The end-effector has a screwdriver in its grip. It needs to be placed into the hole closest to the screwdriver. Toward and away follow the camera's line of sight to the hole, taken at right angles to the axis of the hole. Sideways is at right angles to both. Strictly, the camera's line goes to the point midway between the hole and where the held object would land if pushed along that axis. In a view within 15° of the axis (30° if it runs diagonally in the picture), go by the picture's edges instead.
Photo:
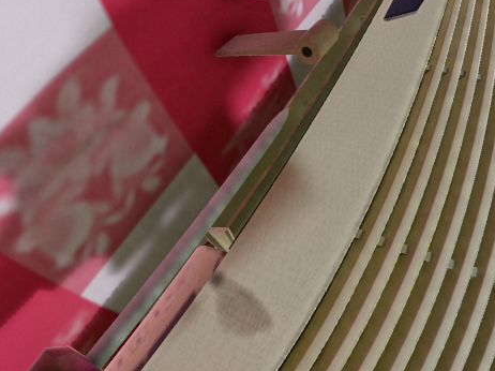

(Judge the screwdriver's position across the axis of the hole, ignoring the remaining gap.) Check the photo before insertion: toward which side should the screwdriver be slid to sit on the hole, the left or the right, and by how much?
The left, 9.4 mm

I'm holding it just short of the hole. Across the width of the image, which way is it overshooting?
To the right.

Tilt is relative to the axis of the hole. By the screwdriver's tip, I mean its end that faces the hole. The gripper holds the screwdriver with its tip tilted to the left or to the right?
The tip is tilted to the left.

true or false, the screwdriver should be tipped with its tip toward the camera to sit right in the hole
true

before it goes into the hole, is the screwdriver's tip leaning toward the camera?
no

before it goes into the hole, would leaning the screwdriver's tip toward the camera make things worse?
no
